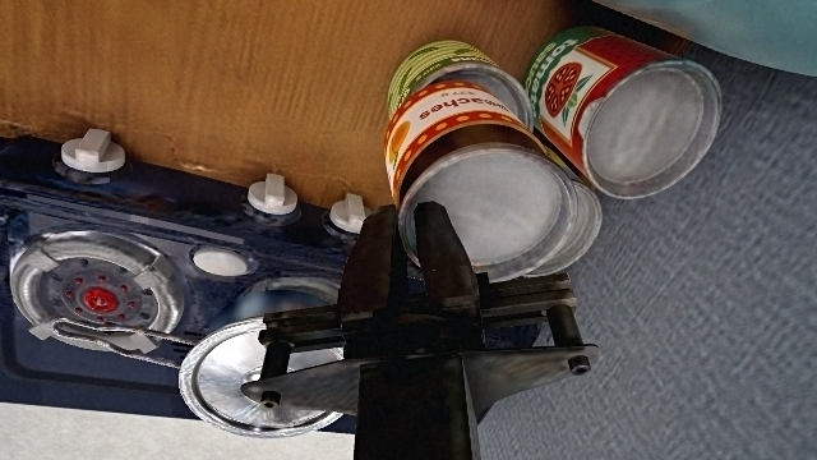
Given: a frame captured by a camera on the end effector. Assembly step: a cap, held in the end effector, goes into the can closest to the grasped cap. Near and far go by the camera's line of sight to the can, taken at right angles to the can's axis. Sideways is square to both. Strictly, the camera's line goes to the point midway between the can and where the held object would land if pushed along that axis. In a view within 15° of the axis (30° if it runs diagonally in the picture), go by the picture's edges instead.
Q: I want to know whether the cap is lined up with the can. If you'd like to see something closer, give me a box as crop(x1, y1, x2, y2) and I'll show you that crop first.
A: crop(340, 80, 660, 400)
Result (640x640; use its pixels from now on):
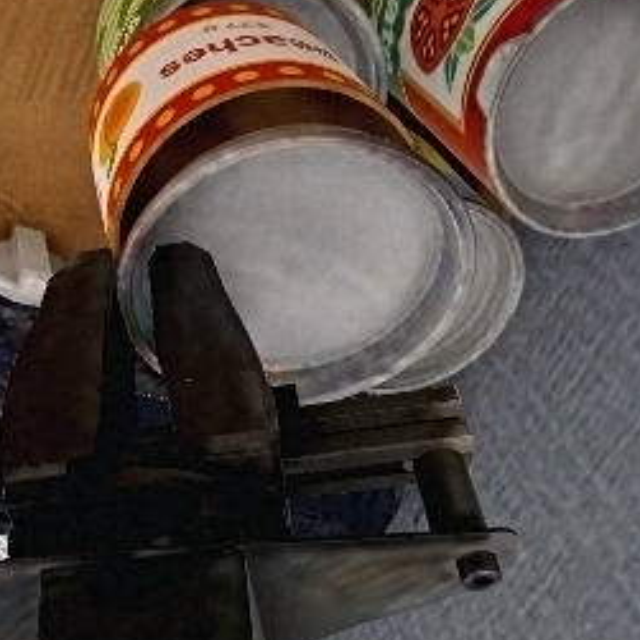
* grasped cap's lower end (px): (288, 258)
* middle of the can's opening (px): (273, 235)
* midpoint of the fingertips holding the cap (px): (140, 292)
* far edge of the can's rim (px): (330, 341)
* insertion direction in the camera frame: [-0.14, -0.54, 0.83]
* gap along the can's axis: 9.1 mm
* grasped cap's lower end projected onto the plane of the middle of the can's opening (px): (275, 235)
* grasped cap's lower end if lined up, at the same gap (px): (285, 258)
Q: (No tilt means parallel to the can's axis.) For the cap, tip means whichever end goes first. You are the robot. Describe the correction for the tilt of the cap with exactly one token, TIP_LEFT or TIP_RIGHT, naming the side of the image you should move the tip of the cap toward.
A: TIP_LEFT
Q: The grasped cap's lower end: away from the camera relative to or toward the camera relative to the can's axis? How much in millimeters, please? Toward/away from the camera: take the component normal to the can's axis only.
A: 0.4 mm away
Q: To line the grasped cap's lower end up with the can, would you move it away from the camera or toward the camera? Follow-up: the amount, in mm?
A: 0.4 mm toward
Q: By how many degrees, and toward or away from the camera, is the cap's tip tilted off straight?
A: 4.7 degrees, toward the camera.
